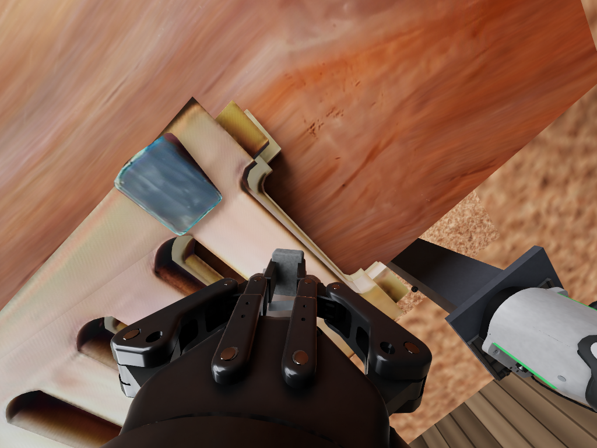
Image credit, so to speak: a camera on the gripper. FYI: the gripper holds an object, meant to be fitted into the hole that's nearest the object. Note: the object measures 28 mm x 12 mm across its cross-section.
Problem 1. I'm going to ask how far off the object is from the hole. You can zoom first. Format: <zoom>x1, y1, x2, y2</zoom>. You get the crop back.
<zoom>240, 200, 350, 310</zoom>
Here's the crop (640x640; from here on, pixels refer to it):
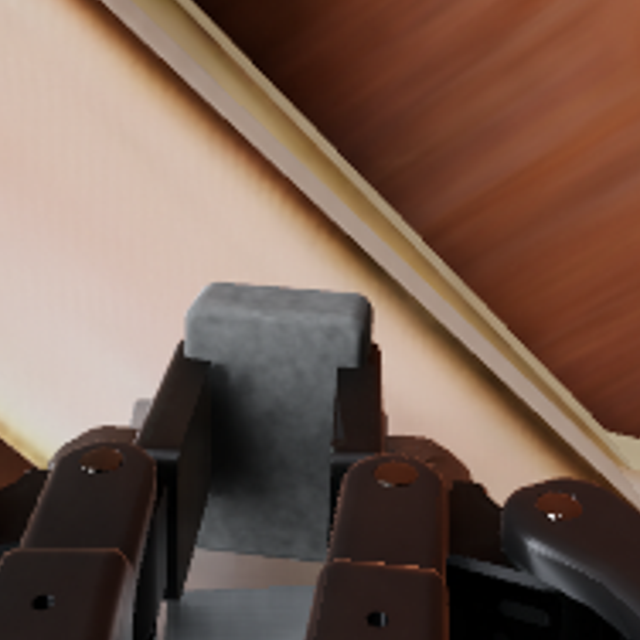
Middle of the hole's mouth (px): (259, 614)
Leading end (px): (275, 539)
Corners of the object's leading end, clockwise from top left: (204, 509), (362, 526), (353, 571), (184, 552)
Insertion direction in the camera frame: [-0.03, 0.98, 0.22]
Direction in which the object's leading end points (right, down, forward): [-0.03, 0.97, 0.23]
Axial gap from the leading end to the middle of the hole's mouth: 9 mm
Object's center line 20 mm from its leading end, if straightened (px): (277, 426)
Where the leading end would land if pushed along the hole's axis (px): (274, 587)
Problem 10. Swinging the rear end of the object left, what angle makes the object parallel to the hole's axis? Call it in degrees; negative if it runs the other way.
0
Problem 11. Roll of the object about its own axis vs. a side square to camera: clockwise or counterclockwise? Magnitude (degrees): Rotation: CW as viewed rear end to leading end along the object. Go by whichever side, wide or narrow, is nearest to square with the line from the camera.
10 deg clockwise
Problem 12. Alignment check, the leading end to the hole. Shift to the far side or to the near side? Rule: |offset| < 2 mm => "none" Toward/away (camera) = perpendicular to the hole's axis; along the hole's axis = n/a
Near side
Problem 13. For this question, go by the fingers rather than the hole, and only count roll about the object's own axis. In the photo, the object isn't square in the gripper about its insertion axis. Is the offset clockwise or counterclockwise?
Clockwise
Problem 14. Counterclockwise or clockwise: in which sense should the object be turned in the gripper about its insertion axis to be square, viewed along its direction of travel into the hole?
Counterclockwise
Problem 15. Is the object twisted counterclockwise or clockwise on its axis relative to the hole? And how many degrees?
13 deg clockwise
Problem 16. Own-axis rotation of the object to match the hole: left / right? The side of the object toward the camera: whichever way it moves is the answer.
Right
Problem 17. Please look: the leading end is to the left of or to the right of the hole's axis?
Right
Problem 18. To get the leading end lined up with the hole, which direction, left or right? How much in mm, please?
2 mm left
